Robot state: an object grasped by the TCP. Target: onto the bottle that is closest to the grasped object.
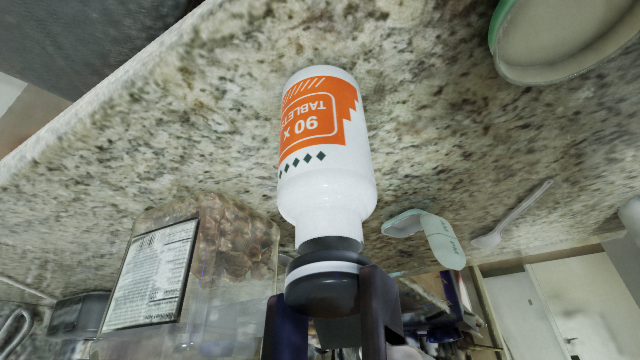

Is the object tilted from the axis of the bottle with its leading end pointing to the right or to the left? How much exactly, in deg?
Right, 0.7°
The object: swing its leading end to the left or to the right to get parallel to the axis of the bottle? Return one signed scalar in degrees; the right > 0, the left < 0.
-0.7
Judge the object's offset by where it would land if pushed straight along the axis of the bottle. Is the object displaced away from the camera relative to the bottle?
Yes
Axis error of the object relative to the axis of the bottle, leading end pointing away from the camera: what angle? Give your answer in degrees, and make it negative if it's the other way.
10.3
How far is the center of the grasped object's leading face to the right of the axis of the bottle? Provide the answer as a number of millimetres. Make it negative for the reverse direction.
-0.3
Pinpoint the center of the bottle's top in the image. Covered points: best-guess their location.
(329, 248)
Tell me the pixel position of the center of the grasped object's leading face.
(330, 271)
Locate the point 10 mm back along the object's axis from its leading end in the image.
(331, 293)
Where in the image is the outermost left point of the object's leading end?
(286, 273)
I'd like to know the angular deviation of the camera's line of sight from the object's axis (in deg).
63.4°
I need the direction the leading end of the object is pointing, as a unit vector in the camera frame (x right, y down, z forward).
[-0.02, -0.72, 0.69]
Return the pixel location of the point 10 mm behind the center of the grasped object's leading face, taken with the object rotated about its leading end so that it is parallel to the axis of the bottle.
(331, 294)
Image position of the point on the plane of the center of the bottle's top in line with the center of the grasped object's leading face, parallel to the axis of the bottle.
(329, 251)
